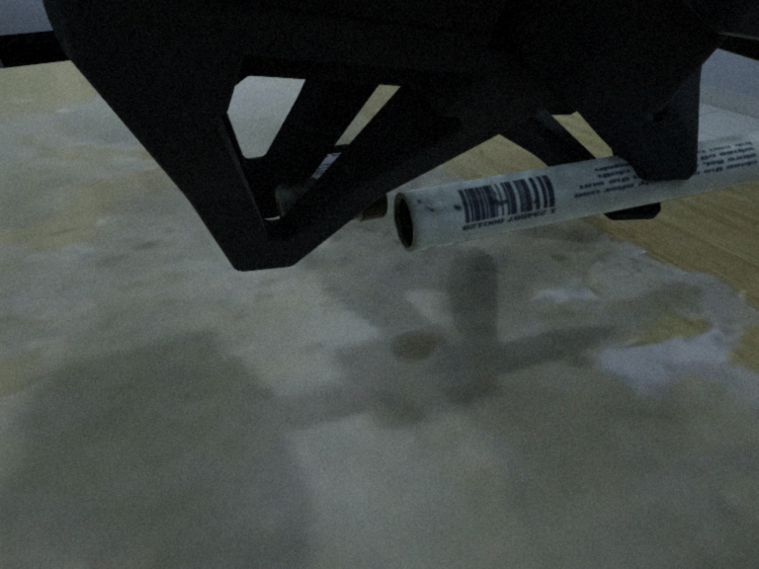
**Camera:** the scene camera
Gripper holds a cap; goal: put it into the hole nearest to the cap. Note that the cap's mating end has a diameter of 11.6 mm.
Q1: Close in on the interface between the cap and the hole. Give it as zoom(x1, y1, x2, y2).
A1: zoom(250, 80, 450, 280)
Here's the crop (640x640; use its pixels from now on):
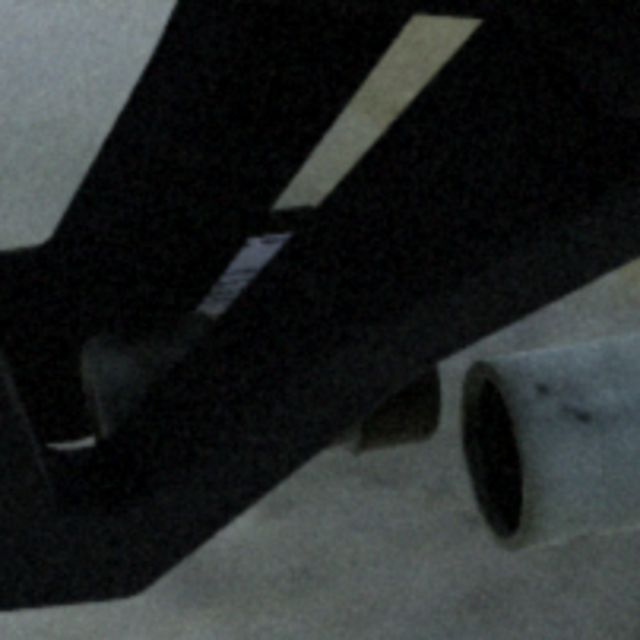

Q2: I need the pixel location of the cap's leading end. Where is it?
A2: [416, 366]

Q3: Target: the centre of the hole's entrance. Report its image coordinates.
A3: [492, 457]

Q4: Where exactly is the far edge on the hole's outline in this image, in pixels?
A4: [467, 459]

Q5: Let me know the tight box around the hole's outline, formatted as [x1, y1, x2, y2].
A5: [464, 376, 521, 537]

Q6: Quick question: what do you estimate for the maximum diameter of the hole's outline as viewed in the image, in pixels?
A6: 163 px

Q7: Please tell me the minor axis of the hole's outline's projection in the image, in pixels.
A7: 50 px

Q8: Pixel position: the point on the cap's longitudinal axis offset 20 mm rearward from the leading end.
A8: [161, 416]

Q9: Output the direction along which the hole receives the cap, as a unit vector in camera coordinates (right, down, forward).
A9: [0.95, -0.20, 0.24]

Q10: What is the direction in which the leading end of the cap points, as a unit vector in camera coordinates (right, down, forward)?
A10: [0.94, -0.23, 0.25]

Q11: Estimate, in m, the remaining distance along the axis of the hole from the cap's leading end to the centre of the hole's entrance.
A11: 0.0028 m

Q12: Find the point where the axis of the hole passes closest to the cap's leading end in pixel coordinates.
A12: [456, 464]

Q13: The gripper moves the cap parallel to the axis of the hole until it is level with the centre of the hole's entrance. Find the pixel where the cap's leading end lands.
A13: [451, 360]

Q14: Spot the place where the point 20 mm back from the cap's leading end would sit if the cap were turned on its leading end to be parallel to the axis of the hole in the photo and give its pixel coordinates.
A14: [159, 410]

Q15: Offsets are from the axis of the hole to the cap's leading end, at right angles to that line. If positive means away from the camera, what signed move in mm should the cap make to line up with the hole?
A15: -6.0 mm

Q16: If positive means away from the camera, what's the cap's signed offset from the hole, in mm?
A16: +6.0 mm

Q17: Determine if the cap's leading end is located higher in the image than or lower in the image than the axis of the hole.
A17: Higher
